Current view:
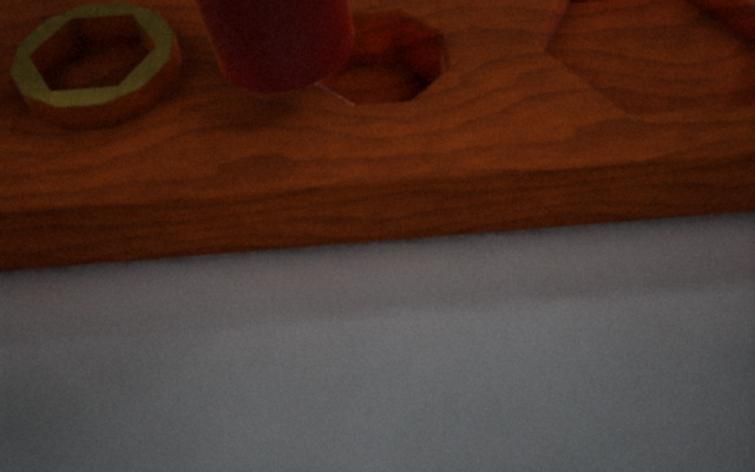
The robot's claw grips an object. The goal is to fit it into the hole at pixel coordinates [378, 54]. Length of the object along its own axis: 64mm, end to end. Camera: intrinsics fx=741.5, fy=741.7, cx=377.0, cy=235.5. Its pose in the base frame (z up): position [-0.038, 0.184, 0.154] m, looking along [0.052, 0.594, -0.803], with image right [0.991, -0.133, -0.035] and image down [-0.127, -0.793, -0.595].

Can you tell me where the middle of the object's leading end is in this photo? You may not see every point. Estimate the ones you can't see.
(287, 49)
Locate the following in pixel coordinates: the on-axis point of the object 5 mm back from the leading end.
(280, 25)
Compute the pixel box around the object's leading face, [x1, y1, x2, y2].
[220, 5, 355, 97]
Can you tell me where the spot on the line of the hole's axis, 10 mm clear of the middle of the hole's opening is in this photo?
(376, 12)
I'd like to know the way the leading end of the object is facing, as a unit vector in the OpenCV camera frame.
[0.13, 0.59, 0.80]
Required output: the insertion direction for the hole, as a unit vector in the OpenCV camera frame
[0.03, 0.60, 0.80]
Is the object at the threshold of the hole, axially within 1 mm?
no
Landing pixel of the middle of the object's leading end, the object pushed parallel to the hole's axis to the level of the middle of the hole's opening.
(296, 102)
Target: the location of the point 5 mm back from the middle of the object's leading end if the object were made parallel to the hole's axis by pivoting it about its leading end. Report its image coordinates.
(283, 25)
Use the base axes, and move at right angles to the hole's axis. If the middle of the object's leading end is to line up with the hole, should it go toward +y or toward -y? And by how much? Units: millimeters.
+y, 10.9 mm
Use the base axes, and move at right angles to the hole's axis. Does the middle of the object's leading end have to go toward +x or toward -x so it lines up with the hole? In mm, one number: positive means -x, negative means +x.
-16.9
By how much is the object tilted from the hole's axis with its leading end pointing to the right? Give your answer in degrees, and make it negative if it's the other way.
6
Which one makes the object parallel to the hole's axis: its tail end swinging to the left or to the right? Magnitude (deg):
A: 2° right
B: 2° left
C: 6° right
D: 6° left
C
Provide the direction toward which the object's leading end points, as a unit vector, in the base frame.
[0.10, -0.01, -1.00]
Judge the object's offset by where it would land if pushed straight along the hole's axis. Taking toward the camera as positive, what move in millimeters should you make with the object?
-11.5 mm
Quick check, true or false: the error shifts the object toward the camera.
True
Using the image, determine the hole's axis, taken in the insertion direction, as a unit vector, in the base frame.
[0.00, 0.00, -1.00]
